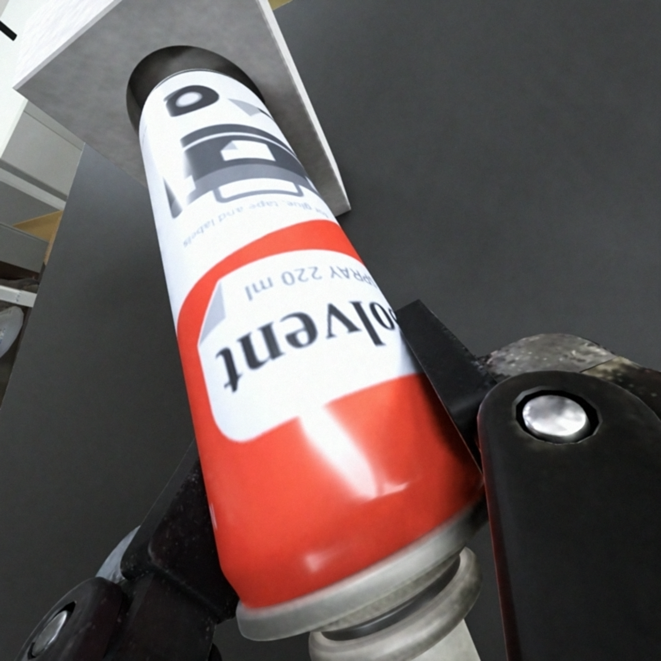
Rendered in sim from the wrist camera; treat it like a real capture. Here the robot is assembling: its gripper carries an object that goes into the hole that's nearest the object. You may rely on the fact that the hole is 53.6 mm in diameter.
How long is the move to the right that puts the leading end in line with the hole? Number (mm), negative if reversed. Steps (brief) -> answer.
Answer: Leading end at (214, 148), hole at (206, 128)
Gap along the axis ≈ 9.3 mm
Pushed straight in, it lands at (212, 133)
Its miss has a component of 6.0 px to the right
Scale that way ≈ 2.6 px/mm
Offset = 6.0 / 2.6 = 2.3 mm
Final answer: -2.3
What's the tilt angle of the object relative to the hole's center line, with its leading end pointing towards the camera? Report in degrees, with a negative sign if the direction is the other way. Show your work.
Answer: Leading end at (214, 148)
50 mm back along its center line: (246, 228)
If it were straight, that would be at (228, 249)
The difference has a component of 17.7 px nearer to the camera
At about 1.94 px/mm, that's 17.7 / 1.94 = 9.1 mm
Its rear end leans asin(9.1 / 50) = 10° that way, so its leading end points further from the camera
Final answer: -10
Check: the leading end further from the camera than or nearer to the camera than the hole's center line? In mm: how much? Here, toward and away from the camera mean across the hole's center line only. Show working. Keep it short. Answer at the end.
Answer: Leading end at (214, 148), hole at (206, 128)
Gap along the axis ≈ 9.3 mm
Pushed straight in, it lands at (212, 133)
Its miss has a component of 3.7 px further from the camera
Scale that way ≈ 2.43 px/mm
Offset = 3.7 / 2.43 = 1.5 mm
Final answer: Further, 1.5 mm
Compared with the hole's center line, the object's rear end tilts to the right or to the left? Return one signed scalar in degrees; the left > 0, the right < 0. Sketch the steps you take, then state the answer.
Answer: Leading end at (214, 148)
50 mm back along its center line: (246, 228)
If it were straight, that would be at (228, 249)
The difference has a component of 20.0 px to the right
At about 3.06 px/mm, that's 20.0 / 3.06 = 6.5 mm
Its rear end leans asin(6.5 / 50) = 7° that way, so its leading end points to the left
Final answer: -7
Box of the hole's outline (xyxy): [126, 45, 271, 183]
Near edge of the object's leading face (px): (202, 68)
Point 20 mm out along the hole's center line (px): (210, 164)
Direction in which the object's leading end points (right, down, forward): [-0.39, -0.81, 0.44]
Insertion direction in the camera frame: [-0.23, -0.92, 0.33]
